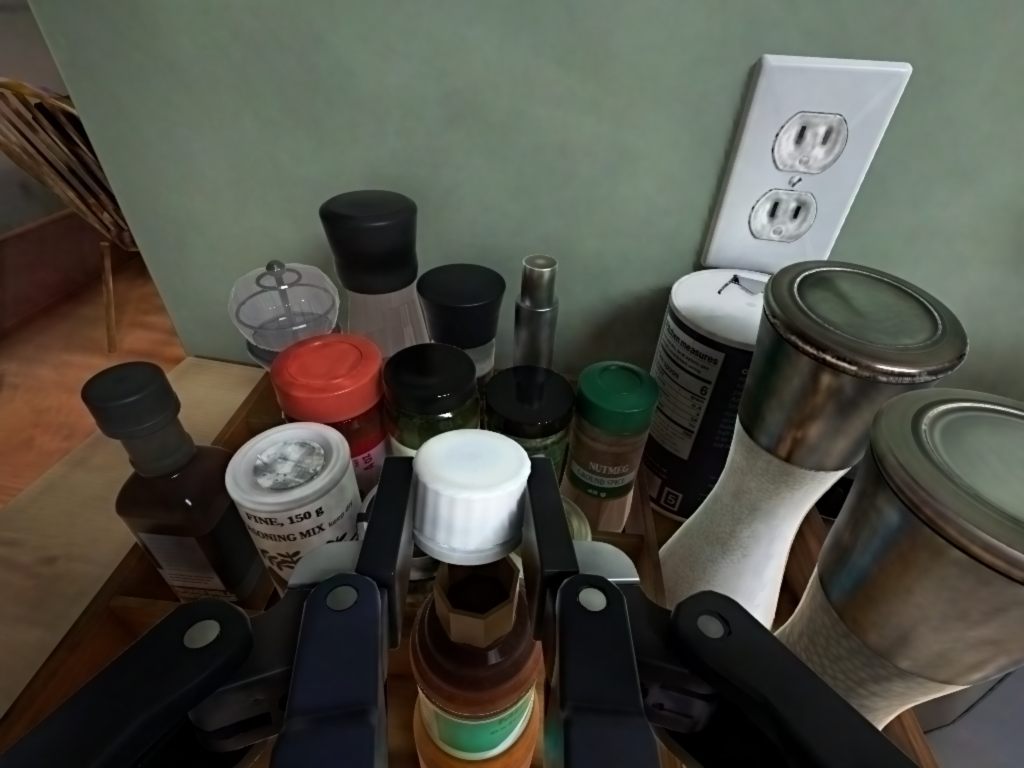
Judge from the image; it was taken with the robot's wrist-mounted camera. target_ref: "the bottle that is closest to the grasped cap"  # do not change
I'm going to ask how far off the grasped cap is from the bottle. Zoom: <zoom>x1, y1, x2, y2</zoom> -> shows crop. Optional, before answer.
<zoom>360, 420, 600, 660</zoom>
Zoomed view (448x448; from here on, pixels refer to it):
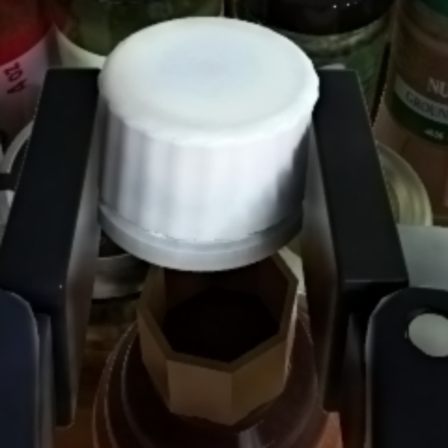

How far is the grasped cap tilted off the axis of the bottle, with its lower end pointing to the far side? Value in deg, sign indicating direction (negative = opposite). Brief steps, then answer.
If it were straight, the grasped cap would be seen about 36° from end-on
It's seen about 49° from end-on
Its tail end leans 49 - 36 = 13° to the far side, so its lower end points to the near side
Final answer: -13

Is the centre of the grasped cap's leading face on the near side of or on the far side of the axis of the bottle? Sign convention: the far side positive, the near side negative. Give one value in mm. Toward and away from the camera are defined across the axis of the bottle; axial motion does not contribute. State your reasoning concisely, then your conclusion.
Lower end at [203, 188], bottle at [218, 292]
Gap along the axis ≈ 25.1 mm
Pushed straight on, it lands at [206, 289]
Its miss has a component of 4.0 px to the far side
Scale that way ≈ 6.08 px/mm
Offset = 4.0 / 6.08 = 0.7 mm
Final answer: +0.7

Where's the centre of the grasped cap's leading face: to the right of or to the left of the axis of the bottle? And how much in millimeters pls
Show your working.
Lower end at [203, 188], bottle at [218, 292]
Gap along the axis ≈ 25.1 mm
Pushed straight on, it lands at [206, 289]
Its miss has a component of 11.9 px left
Scale that way ≈ 6.62 px/mm
Offset = 11.9 / 6.62 = 1.8 mm
Final answer: 1.8 mm left

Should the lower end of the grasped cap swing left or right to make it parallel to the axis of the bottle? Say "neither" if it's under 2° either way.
Right

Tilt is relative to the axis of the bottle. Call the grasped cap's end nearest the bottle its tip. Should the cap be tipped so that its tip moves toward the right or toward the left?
Its tip should move toward the right.
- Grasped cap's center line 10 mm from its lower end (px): [206, 128]
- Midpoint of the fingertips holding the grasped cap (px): [204, 125]
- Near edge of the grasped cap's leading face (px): [206, 273]
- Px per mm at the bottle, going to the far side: 6.1
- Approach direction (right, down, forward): [-0.03, 0.78, 0.63]
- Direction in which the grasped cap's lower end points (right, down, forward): [-0.08, 0.90, 0.44]
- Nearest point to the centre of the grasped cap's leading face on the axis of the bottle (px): [216, 191]
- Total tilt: 13°
